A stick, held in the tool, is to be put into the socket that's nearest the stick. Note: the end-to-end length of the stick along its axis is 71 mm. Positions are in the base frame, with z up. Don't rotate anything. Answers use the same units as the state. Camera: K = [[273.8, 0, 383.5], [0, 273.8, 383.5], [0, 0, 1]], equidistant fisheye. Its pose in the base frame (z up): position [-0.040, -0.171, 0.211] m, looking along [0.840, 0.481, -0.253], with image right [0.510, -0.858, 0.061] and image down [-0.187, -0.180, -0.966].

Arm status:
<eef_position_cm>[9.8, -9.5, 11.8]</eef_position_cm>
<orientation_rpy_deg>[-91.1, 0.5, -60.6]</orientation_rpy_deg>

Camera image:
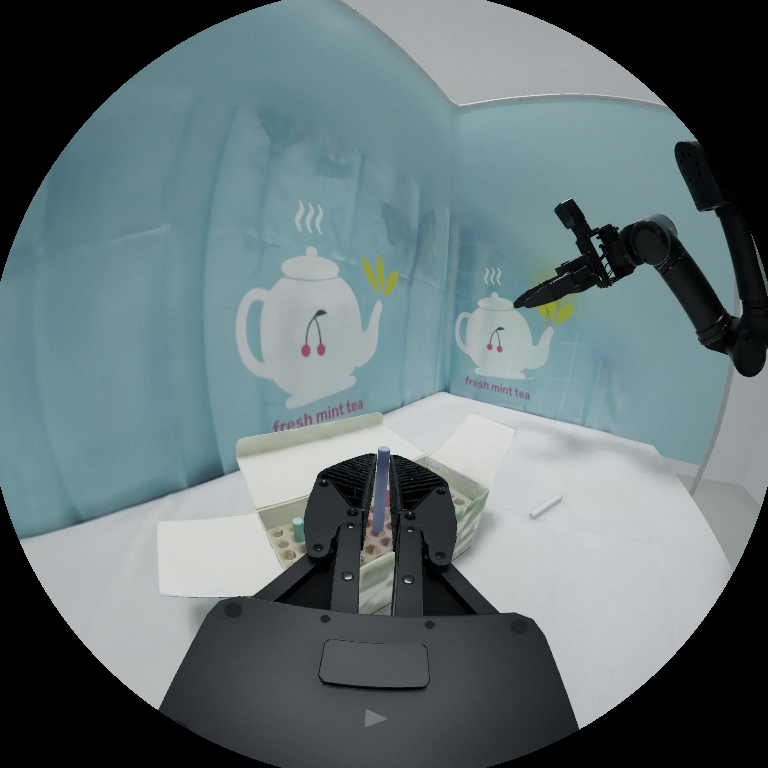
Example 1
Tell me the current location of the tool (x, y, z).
[9.8, -9.5, 11.8]

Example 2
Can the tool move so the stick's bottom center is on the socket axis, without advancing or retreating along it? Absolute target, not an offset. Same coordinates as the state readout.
[9.7, -9.8, 11.8]
